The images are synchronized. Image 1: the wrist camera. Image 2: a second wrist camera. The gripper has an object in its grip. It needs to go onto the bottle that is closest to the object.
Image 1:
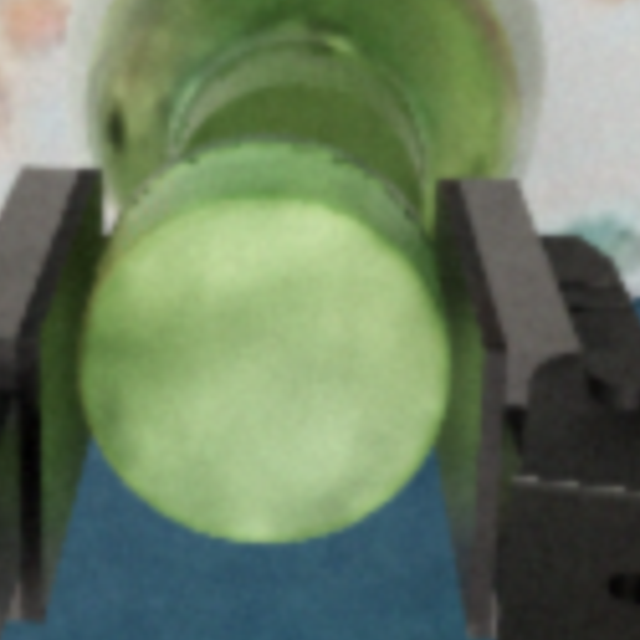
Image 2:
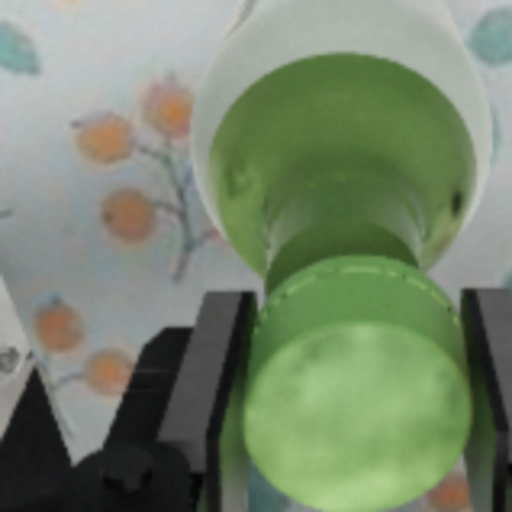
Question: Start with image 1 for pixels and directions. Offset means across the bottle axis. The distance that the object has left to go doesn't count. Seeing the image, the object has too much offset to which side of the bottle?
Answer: The left
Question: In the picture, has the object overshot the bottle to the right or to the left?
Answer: It has overshot to the left.
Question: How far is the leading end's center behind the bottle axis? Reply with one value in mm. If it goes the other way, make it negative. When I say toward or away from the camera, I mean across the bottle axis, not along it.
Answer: 2.3
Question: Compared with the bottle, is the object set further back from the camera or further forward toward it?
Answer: Further back
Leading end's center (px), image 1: [268, 299]
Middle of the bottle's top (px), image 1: [294, 209]
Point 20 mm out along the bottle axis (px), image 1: [289, 279]
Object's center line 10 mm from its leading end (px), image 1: [265, 342]
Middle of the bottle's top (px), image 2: [344, 290]
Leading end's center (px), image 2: [358, 348]
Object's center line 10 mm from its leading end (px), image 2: [358, 392]
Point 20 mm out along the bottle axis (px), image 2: [345, 364]
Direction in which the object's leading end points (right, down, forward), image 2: [-0.10, -0.34, 0.93]
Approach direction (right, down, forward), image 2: [-0.11, -0.34, 0.93]
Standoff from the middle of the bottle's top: 19.4 mm
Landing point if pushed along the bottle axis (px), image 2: [356, 278]
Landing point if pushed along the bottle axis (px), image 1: [275, 229]
